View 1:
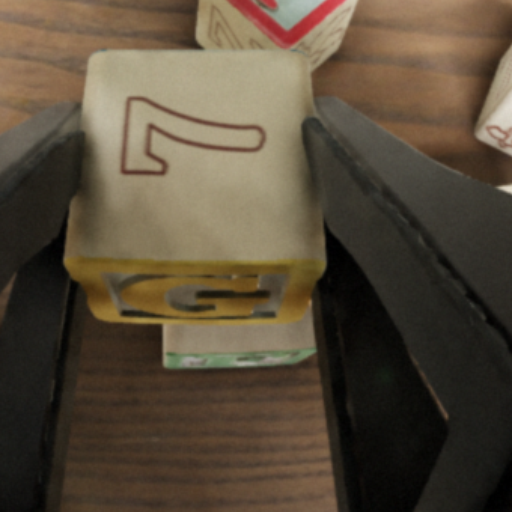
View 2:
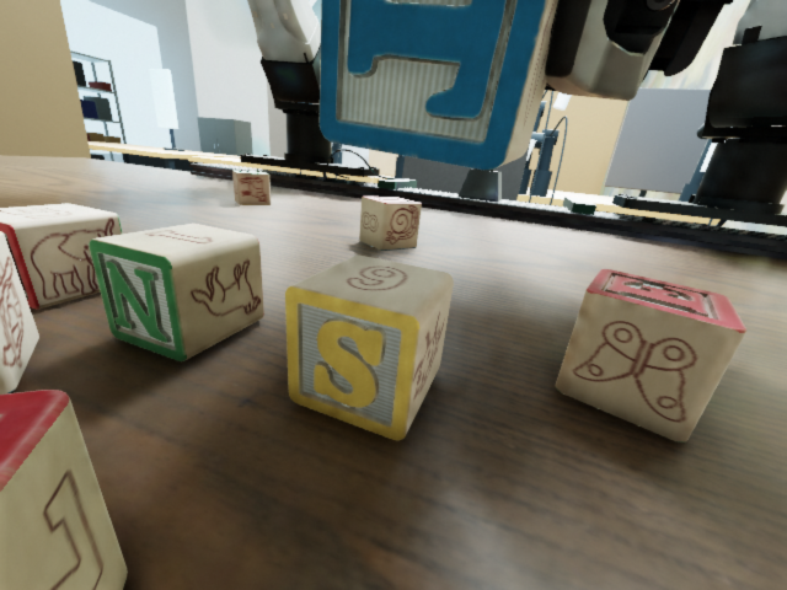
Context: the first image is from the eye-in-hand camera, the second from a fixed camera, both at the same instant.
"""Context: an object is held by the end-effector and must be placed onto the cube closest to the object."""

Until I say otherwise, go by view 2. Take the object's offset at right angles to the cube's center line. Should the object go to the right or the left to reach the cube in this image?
The left
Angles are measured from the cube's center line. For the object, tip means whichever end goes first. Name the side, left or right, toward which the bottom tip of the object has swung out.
left
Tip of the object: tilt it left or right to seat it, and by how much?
Right by 2°
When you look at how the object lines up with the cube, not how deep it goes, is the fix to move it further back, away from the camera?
Yes
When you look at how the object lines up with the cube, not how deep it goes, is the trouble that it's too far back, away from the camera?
No
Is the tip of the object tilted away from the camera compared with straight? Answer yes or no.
yes
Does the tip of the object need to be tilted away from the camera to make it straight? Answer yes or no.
no
